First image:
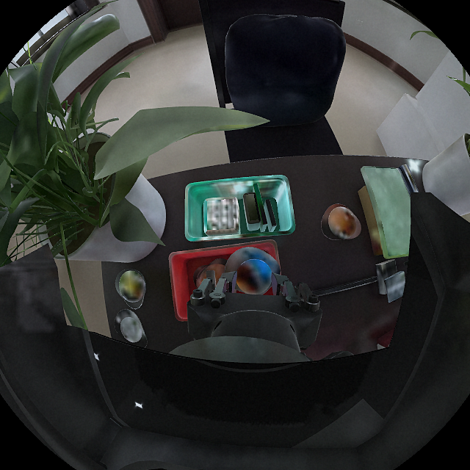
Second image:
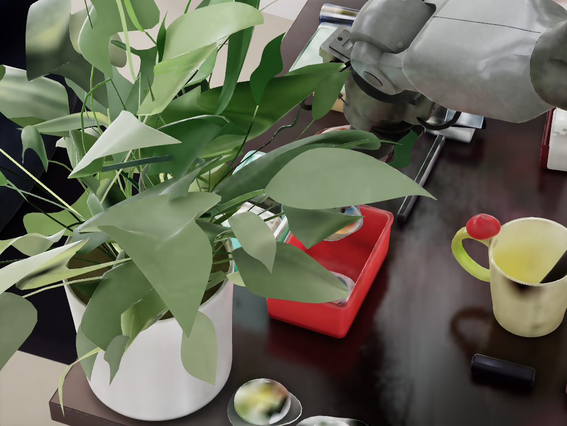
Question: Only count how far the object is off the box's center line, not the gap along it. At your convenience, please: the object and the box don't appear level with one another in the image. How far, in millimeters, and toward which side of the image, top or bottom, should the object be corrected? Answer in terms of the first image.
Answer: Toward the bottom, 14.5 mm
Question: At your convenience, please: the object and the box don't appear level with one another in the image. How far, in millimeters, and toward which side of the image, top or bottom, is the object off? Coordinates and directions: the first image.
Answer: Toward the top, 14.5 mm
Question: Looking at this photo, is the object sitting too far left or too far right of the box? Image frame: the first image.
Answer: It's sitting too far right.
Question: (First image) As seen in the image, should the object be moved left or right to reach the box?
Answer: Left
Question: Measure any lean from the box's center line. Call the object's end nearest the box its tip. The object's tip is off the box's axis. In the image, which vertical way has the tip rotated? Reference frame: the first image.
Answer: Up
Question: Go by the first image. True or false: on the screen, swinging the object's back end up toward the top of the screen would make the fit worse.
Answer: False
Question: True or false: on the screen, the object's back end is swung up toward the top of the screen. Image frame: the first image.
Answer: False
